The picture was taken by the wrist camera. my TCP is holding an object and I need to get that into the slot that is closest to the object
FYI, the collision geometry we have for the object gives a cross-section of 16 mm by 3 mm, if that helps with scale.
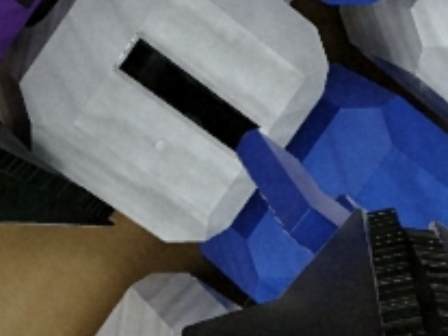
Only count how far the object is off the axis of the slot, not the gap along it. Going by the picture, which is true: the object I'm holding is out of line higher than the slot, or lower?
lower

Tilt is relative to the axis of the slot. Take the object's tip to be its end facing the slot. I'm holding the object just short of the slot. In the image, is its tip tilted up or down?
Up

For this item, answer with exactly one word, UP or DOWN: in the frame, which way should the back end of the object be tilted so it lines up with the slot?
UP

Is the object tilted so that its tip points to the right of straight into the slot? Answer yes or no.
yes

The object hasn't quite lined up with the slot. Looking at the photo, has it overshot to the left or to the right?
It has overshot to the right.

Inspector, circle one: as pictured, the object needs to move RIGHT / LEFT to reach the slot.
Left

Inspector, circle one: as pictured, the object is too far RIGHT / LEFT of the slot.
Right
